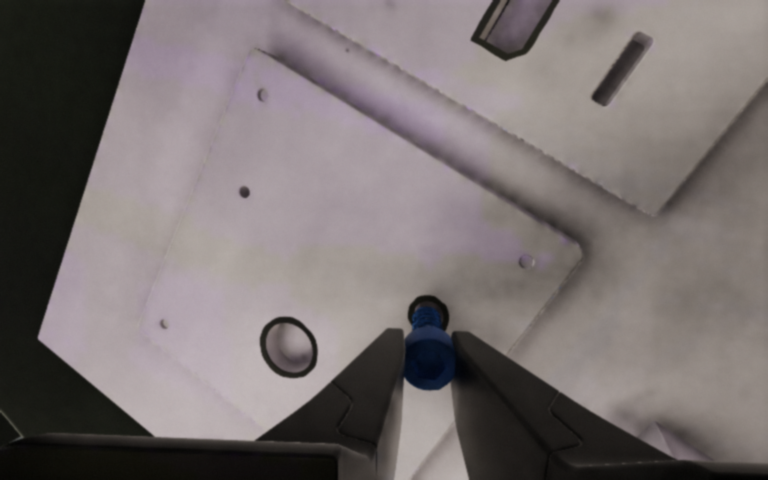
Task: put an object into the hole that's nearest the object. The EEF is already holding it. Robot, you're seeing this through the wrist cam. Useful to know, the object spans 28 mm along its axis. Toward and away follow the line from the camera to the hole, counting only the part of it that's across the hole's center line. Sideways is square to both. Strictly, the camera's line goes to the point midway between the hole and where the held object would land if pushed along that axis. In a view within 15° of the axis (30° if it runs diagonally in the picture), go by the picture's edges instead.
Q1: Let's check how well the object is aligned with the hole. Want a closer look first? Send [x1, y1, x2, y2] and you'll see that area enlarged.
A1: [360, 260, 460, 360]
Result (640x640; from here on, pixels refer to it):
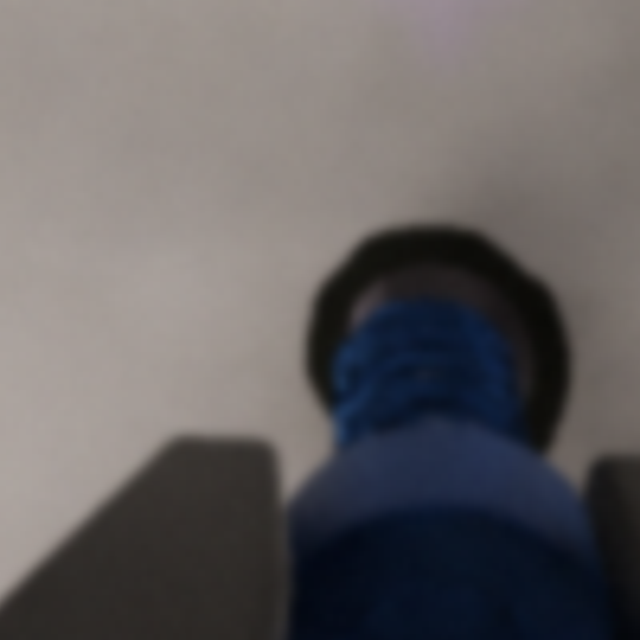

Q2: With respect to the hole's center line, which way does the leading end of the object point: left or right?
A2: left

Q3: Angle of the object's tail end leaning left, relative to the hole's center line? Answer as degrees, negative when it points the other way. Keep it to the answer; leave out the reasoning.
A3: -12
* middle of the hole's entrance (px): (436, 359)
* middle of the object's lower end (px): (425, 379)
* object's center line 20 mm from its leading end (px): (437, 577)
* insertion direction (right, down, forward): [0.29, -0.18, 0.94]
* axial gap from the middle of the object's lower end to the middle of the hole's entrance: 2.0 mm
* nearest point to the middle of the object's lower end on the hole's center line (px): (427, 375)
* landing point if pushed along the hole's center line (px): (434, 364)
